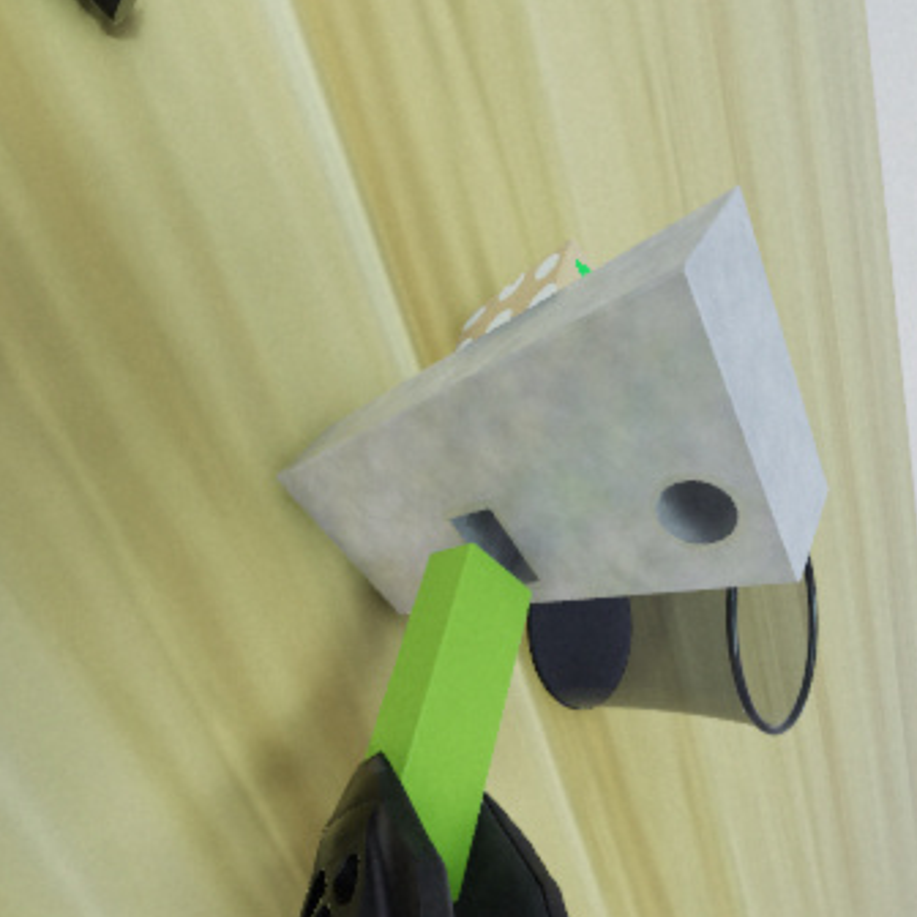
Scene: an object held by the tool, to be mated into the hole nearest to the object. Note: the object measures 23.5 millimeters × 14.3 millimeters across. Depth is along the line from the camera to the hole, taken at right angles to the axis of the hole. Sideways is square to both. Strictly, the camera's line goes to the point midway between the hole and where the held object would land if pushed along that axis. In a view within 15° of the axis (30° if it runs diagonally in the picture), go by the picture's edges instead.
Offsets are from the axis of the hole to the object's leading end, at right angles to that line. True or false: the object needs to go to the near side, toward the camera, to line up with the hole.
False
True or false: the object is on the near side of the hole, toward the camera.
True
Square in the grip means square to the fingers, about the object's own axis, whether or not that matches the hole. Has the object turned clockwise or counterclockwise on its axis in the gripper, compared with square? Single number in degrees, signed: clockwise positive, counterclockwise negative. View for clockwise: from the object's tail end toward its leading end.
1
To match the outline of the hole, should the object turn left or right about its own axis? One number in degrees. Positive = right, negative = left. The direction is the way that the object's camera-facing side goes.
-1
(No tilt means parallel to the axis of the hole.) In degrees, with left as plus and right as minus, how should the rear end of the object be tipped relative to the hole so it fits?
+17°
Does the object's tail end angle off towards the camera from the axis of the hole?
no
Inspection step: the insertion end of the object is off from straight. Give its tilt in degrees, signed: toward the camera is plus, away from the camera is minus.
5°
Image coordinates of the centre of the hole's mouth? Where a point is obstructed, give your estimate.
[494, 550]
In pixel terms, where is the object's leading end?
[482, 571]
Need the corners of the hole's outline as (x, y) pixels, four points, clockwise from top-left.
[448, 519], [489, 508], [540, 581], [498, 586]
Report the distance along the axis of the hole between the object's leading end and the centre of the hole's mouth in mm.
10.5 mm
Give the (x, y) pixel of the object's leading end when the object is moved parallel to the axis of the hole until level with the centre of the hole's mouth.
[502, 542]
